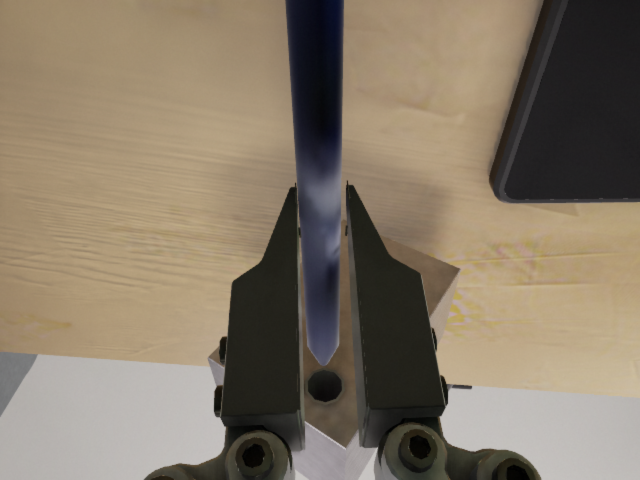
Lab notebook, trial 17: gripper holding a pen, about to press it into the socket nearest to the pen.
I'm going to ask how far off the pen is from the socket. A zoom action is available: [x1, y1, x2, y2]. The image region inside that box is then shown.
[230, 260, 400, 430]
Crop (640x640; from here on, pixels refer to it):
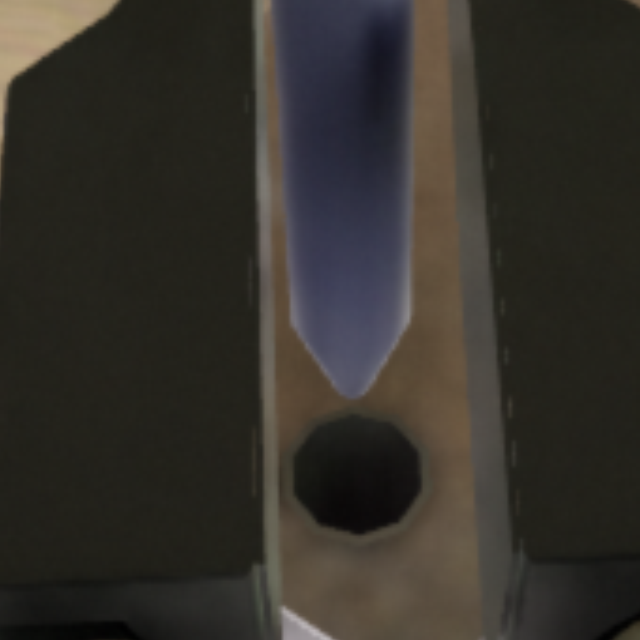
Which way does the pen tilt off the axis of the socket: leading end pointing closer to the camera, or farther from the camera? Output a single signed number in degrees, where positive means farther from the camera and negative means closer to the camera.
-0.3
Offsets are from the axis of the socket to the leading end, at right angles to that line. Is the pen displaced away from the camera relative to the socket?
Yes
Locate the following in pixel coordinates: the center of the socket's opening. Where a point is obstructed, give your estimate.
(357, 473)
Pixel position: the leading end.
(352, 383)
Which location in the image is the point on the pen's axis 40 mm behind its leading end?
(345, 101)
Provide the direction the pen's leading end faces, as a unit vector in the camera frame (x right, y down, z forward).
[0.02, 0.73, 0.68]
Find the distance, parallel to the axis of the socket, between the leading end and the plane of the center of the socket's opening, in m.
0.0067 m
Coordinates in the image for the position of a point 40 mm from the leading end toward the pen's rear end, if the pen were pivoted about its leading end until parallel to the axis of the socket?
(346, 104)
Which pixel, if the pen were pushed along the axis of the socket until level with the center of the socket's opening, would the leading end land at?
(353, 421)
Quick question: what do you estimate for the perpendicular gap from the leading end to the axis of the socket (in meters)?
0.0055 m
